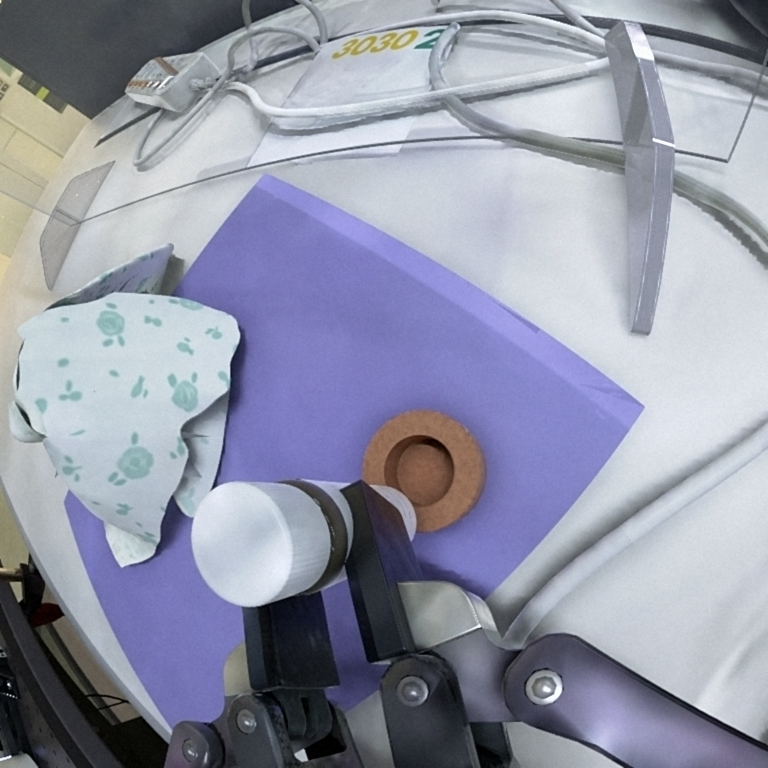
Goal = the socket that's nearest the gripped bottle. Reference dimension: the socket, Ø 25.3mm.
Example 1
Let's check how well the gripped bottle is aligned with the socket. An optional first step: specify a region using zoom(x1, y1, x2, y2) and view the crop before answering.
zoom(140, 320, 500, 680)
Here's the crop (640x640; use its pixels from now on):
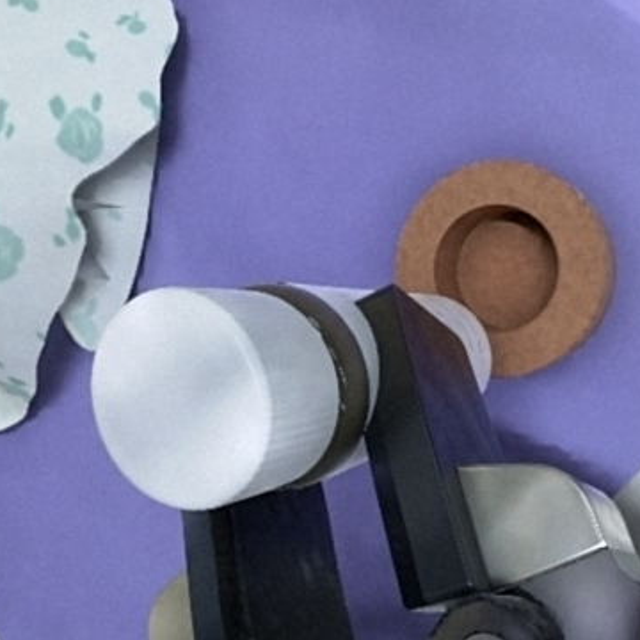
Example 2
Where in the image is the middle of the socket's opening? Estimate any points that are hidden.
[494, 268]
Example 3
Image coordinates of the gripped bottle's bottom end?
[432, 357]
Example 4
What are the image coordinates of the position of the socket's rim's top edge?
[488, 203]
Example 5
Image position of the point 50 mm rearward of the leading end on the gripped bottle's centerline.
[305, 381]
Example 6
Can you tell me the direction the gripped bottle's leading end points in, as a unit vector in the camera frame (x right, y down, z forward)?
[0.31, 0.26, 0.92]
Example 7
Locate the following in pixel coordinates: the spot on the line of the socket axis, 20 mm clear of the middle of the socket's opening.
[458, 264]
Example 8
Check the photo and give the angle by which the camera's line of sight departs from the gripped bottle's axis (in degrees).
18 deg
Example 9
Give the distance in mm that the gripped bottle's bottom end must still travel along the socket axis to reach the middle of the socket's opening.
7 mm
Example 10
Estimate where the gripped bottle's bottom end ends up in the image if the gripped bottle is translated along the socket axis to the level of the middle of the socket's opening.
[446, 354]
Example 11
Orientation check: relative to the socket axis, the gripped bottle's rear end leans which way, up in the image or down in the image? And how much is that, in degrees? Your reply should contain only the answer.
up, 1 deg
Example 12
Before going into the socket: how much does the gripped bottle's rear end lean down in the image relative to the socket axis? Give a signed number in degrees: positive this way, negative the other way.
-1
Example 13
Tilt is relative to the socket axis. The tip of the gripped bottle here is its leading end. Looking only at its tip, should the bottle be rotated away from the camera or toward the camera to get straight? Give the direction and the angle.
Toward the camera, 4°
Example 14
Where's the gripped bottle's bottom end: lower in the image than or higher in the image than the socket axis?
lower
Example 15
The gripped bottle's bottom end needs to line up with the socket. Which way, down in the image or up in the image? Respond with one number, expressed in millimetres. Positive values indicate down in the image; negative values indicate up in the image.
-16
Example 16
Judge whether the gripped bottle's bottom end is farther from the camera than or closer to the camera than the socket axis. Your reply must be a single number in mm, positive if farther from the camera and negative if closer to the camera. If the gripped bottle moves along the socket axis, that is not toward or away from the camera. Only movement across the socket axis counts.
+11
